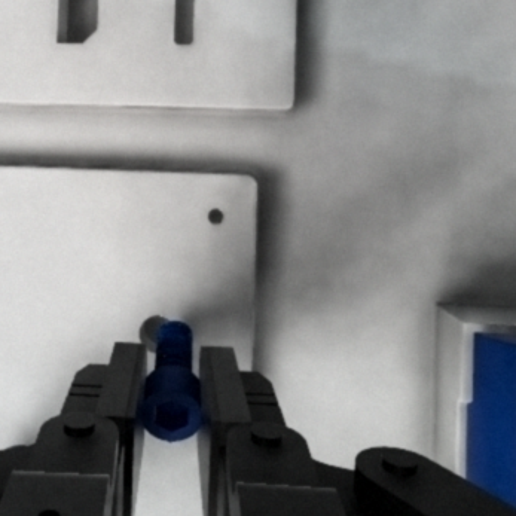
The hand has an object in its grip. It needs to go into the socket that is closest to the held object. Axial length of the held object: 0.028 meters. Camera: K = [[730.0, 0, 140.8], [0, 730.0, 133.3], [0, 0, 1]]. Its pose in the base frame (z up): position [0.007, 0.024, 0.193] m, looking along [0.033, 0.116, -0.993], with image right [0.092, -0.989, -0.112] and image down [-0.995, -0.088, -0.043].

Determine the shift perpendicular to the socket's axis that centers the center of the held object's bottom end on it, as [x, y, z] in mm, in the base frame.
[-1.8, 4.4, 0.0]
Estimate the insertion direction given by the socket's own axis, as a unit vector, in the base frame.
[0.00, 0.00, -1.00]
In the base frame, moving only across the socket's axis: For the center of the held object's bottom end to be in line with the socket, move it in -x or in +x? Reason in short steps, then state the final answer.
Move right ≈ -4.5 mm, along [0.09, -1.00, 0.00]
Move down in the image ≈ 1.4 mm, along [-1.00, -0.09, 0.00]
x: -4.5 × 0.09 + 1.4 × -1.0 = -1.8 mm
Answer: -x
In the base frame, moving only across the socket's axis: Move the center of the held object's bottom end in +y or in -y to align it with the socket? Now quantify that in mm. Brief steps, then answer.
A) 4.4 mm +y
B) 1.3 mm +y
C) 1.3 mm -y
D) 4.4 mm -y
Move right ≈ -4.5 mm, along [0.09, -1.00, 0.00]
Move down in the image ≈ 1.4 mm, along [-1.00, -0.09, 0.00]
y: -4.5 × -1.0 + 1.4 × -0.09 = 4.4 mm
Answer: A
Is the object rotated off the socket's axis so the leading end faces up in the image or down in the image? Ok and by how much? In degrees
up, 21 deg
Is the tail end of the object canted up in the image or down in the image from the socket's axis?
down
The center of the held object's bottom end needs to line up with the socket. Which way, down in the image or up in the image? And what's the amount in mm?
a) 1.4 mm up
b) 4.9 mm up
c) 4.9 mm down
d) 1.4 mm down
d
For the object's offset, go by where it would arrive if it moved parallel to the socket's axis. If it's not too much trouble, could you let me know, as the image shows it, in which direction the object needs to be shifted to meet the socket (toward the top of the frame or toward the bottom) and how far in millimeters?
Toward the bottom of the frame, 1.4 mm
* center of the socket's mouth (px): (157, 334)
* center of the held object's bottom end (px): (175, 334)
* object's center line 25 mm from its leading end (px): (171, 406)
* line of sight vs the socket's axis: 14 deg
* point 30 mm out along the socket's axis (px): (144, 368)
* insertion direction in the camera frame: [0.11, 0.04, 0.99]
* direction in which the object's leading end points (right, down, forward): [0.07, -0.32, 0.94]
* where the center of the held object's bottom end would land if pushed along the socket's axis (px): (176, 329)
